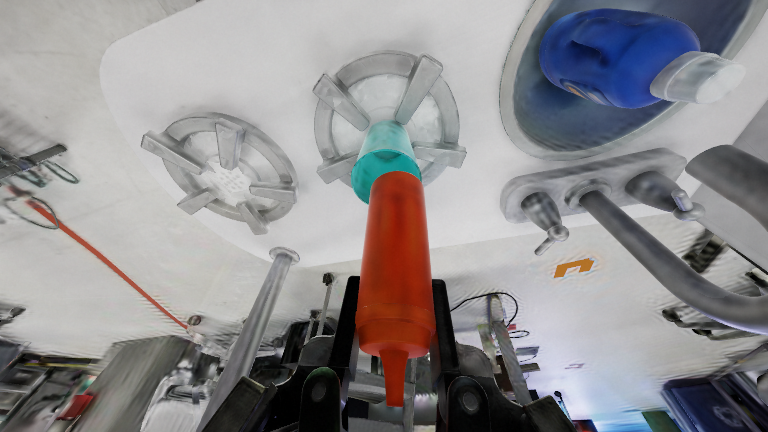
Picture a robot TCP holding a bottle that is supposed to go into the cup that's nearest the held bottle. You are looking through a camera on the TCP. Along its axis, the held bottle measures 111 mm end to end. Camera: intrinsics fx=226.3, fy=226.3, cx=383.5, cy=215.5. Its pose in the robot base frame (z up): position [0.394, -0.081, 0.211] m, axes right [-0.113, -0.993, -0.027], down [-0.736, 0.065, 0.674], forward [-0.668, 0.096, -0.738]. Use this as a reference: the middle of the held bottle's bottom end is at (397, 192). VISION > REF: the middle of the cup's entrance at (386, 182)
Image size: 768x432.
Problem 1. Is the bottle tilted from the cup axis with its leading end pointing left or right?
right
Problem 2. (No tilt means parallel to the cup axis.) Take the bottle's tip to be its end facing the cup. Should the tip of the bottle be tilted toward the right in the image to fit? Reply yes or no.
no
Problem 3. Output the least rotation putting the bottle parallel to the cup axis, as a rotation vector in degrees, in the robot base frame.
[2, 3, 0]
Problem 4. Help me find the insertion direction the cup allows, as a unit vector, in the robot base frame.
[0.00, 0.00, -1.00]
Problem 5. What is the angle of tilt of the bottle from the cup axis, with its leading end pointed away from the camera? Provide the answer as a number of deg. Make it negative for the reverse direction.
-4
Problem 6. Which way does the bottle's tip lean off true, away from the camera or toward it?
Toward
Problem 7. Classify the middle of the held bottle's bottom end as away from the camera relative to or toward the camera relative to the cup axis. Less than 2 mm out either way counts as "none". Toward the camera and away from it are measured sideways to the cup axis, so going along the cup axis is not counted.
away
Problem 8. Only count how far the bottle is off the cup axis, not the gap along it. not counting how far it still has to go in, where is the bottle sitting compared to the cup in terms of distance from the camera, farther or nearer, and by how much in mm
farther, 3.0 mm
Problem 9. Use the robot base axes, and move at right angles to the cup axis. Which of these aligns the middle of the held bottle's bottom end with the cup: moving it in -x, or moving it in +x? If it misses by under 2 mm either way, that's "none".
+x
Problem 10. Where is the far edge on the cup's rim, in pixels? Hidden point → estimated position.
(386, 208)
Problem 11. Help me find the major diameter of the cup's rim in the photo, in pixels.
67 px
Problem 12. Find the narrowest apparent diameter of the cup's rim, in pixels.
56 px
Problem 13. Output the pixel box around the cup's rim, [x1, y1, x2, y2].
[352, 151, 419, 208]
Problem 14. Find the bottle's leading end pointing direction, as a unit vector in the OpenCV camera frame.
[0.05, -0.72, 0.69]
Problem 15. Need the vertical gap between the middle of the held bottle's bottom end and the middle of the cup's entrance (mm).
6.9 mm
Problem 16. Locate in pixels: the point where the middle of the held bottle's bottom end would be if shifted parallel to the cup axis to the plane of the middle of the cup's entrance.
(397, 186)
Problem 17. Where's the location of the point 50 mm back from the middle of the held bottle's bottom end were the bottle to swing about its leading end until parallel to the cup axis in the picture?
(398, 250)
